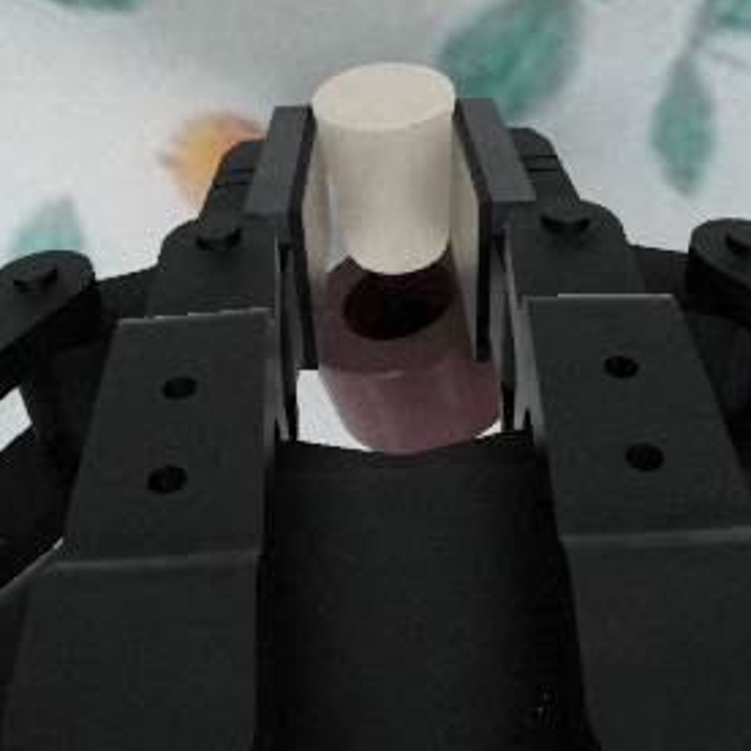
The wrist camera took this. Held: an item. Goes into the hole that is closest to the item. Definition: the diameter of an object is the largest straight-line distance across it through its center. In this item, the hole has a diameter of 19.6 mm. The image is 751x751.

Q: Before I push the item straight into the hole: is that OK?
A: Not yet. Tilt the item's back end 10.6° left and 3.7° away from the camera, pivoting on its leading end. Shift the item 0.0028 m left and 0.0006 m toward the camera. Then slide it straight in.
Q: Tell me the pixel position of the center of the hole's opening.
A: [398, 297]
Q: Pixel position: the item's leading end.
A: [397, 243]
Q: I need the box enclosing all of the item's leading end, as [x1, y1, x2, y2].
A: [347, 213, 448, 275]
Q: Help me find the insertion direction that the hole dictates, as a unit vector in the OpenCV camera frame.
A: [0.28, 0.76, 0.59]
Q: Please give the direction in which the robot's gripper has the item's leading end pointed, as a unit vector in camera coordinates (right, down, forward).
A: [0.09, 0.77, 0.64]
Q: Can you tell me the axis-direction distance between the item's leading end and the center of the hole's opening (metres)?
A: 0.0100 m
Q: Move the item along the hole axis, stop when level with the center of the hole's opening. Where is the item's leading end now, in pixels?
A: [413, 290]
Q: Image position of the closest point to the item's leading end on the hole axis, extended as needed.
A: [381, 251]
